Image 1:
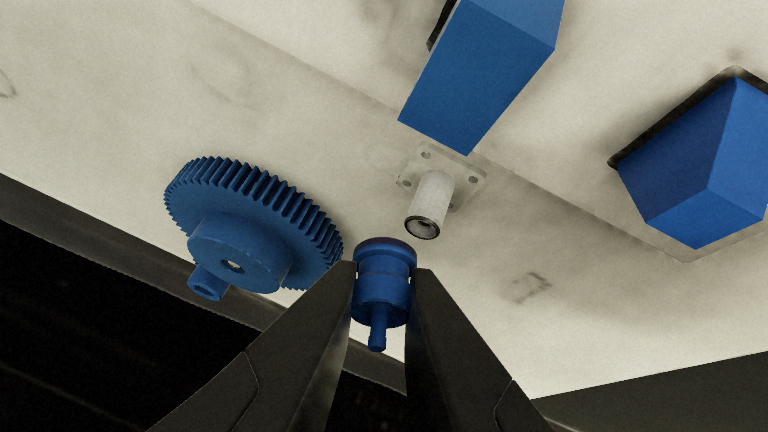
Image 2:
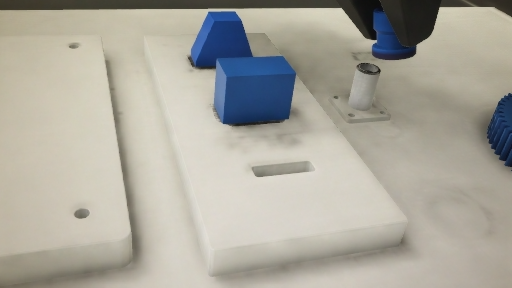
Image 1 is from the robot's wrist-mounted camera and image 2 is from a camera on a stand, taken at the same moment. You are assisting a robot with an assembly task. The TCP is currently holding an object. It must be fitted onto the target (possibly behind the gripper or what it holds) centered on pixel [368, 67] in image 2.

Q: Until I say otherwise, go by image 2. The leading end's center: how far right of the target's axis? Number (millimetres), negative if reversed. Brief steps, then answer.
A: Leading end at (393, 54), target at (368, 67)
Gap along the axis ≈ 7.0 mm
Pushed straight on, it lands at (388, 73)
Its miss has a component of 20.5 px right
Scale that way ≈ 2.98 px/mm
Offset = 20.5 / 2.98 = 6.9 mm
=> +6.9

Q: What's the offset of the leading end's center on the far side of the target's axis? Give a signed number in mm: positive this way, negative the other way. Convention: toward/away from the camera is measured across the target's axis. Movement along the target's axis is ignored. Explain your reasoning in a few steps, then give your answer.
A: Image 2: leading end at (393, 54), target at (368, 67)
Image 1: leading end at (385, 254), target at (421, 229)
Let g be the gap along the axis, d the offset away from image 2's camera, and s the offset to the right in image 2
s ≈ 6.9 mm
In image 2 it looks 5.9 mm out along the axis: 0.92 g + 0.4 d - 0.01 s = 5.9
In image 1 it looks -5.7 mm across the axis (right is positive): 0.68 d - 0.73 s = -5.7
Solving: g = 6.9 mm, d = -1.0 mm
=> -1.0

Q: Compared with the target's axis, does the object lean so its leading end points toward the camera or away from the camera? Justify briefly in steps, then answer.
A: Leading end at (393, 54)
10 mm back along its center line: (394, 24)
If it were straight, that would be at (401, 25)
The difference has a component of 1.1 px away from the camera
At about 1.04 px/mm, that's 1.1 / 1.04 = 1.1 mm
Its rear end leans asin(1.1 / 10) = 6° that way, so its leading end points toward the camera
=> Toward

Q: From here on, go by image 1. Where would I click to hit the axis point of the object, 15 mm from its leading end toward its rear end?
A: (379, 315)

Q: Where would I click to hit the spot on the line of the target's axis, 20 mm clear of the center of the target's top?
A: (393, 307)

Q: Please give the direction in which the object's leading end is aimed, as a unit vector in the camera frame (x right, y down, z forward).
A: [0.08, -0.78, 0.62]

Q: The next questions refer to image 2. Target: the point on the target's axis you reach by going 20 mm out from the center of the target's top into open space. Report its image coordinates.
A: (382, 11)

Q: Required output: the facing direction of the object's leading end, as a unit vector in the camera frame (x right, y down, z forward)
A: [0.09, 0.91, 0.41]

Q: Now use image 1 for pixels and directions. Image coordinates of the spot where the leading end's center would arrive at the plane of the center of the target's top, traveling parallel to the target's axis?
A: (395, 230)
